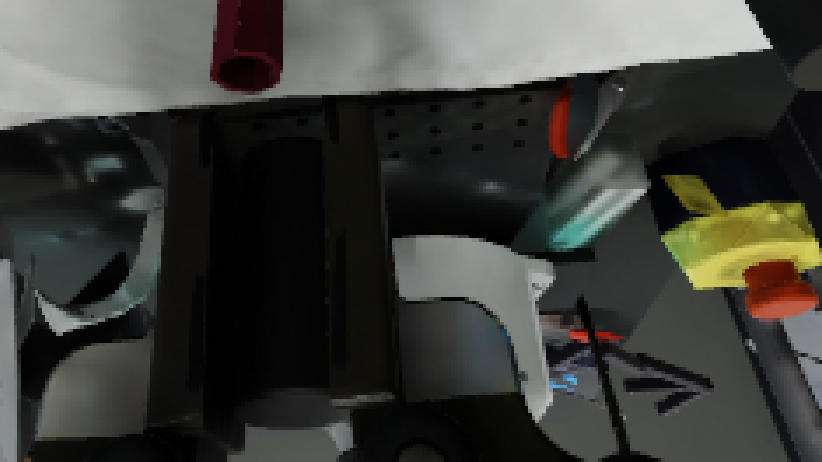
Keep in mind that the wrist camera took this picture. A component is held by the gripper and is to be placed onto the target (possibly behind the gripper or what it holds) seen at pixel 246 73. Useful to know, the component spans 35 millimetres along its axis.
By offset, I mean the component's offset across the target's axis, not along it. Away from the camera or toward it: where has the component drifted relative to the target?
Away from it
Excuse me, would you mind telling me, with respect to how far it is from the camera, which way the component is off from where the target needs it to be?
Too far from the camera
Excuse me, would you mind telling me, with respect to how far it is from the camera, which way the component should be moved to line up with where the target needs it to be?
Nearer the camera
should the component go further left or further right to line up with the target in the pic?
further left
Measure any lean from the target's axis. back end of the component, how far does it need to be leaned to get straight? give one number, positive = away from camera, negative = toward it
+4°
